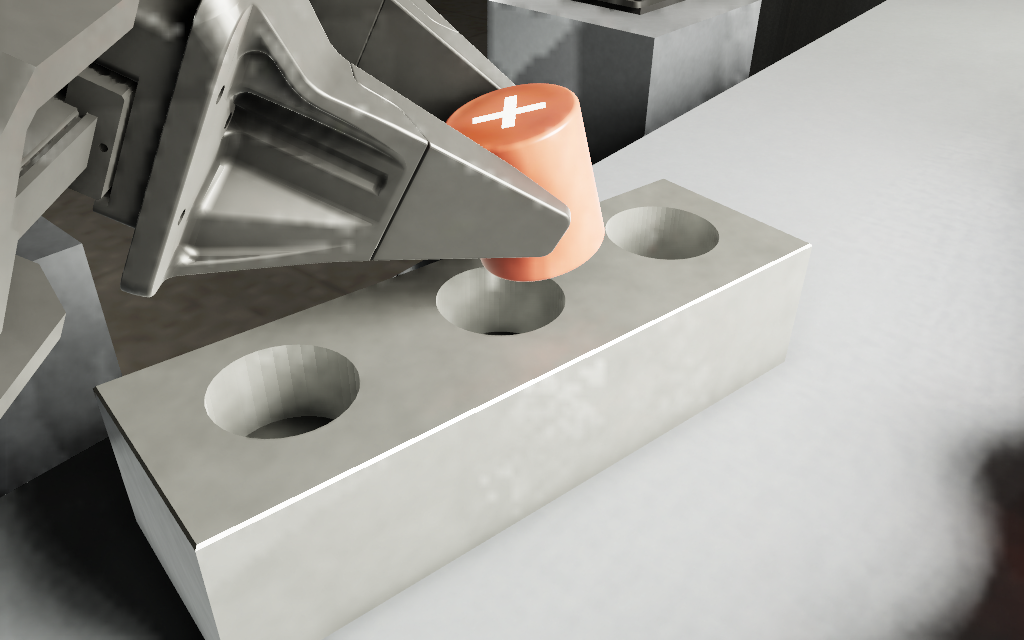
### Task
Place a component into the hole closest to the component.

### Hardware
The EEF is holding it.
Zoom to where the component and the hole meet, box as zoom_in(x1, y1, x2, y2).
zoom_in(370, 30, 740, 400)
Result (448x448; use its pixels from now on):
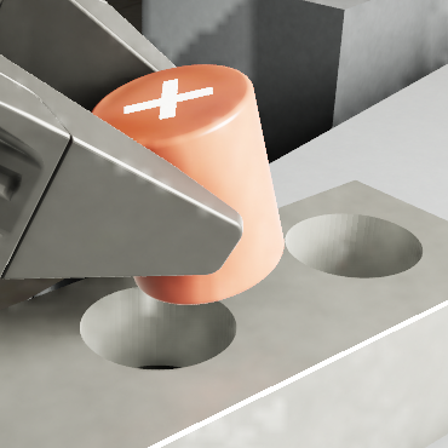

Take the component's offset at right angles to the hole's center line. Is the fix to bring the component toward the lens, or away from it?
Toward the lens, 5.2 mm.
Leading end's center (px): (208, 260)
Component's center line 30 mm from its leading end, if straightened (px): (214, 104)
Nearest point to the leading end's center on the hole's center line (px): (158, 272)

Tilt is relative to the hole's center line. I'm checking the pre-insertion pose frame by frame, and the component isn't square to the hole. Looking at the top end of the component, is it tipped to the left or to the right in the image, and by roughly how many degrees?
To the left, about 13°

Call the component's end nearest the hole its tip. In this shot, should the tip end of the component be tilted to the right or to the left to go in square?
It should be tilted to the left.
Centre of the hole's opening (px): (158, 324)
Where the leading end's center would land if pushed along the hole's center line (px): (207, 311)

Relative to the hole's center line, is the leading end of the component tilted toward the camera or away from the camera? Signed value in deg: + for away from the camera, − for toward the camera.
+5

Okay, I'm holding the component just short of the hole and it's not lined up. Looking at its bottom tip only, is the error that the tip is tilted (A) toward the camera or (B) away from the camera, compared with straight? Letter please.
B
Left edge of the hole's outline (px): (79, 323)
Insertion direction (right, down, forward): [-0.01, 0.83, 0.55]
